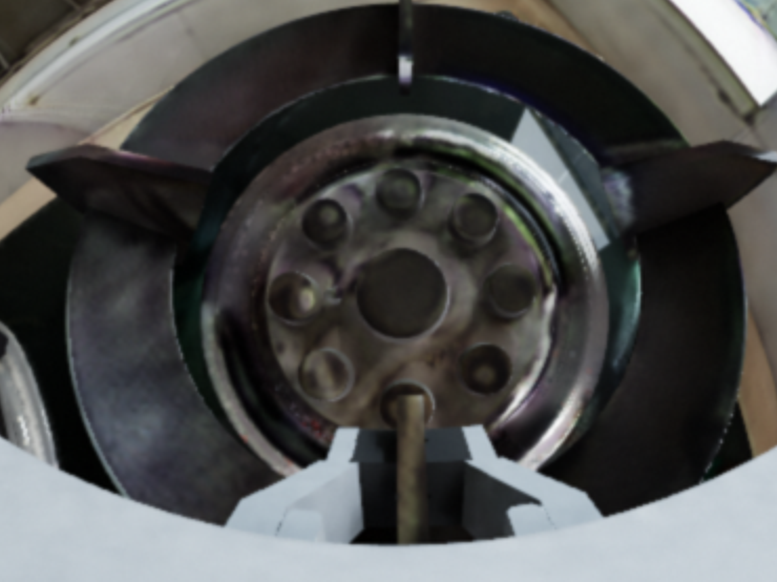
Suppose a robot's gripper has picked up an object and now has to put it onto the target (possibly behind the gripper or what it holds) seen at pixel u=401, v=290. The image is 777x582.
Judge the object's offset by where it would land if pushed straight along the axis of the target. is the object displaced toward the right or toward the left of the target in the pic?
toward the right
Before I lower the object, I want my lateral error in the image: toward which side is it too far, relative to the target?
The right.
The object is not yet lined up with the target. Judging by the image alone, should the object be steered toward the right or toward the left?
Toward the left
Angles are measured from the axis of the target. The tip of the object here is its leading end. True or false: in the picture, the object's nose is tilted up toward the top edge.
False
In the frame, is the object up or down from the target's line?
It's up from the line in the frame.
